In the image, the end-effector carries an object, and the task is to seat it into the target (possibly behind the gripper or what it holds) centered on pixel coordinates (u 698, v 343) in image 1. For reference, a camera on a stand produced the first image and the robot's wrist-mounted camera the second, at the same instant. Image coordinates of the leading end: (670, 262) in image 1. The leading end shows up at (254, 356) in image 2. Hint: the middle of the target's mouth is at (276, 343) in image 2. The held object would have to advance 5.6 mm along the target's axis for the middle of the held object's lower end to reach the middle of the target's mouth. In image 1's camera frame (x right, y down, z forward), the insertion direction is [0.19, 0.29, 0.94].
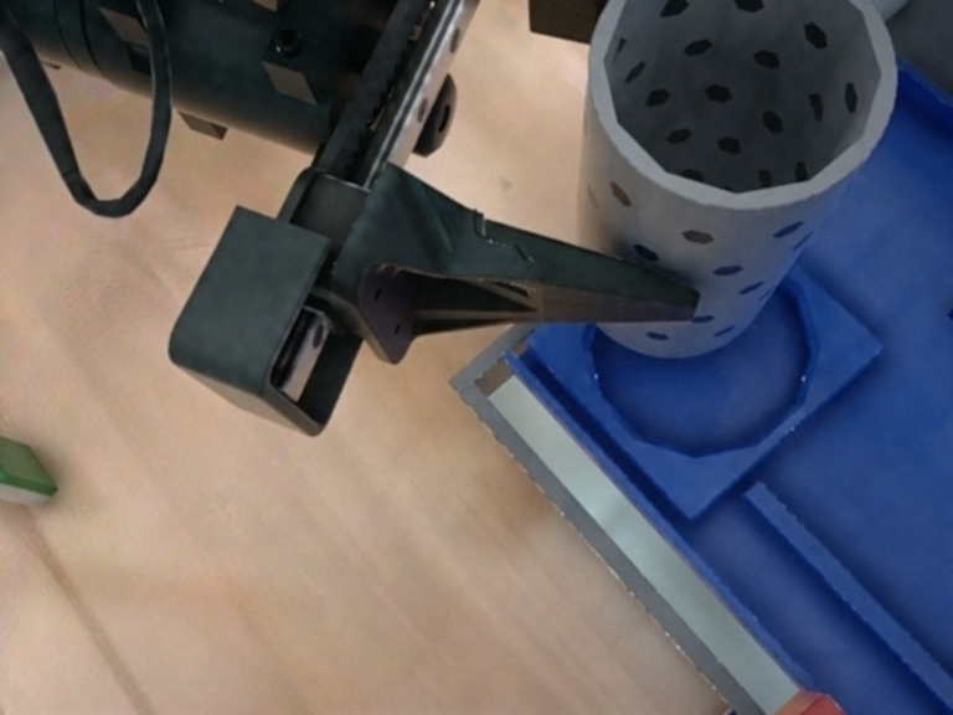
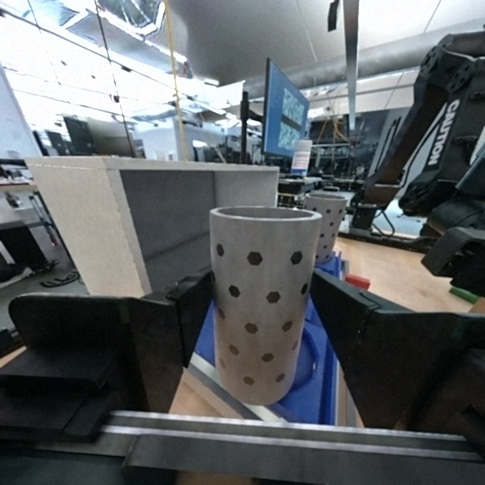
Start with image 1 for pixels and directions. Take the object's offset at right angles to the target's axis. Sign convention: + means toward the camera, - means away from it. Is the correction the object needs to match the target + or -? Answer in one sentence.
The correction is +.

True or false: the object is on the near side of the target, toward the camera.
False

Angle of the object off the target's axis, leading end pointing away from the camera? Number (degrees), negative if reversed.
2

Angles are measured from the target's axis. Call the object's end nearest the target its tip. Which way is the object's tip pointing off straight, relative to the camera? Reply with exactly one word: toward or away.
away
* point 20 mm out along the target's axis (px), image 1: (699, 321)
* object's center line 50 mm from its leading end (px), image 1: (695, 192)
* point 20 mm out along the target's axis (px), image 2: (279, 327)
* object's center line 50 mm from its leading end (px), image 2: (258, 300)
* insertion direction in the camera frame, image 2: [-0.03, 0.91, 0.42]
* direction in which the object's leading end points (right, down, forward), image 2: [-0.02, 0.95, 0.30]
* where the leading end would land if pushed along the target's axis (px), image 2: (254, 361)
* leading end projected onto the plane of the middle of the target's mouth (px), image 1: (670, 269)
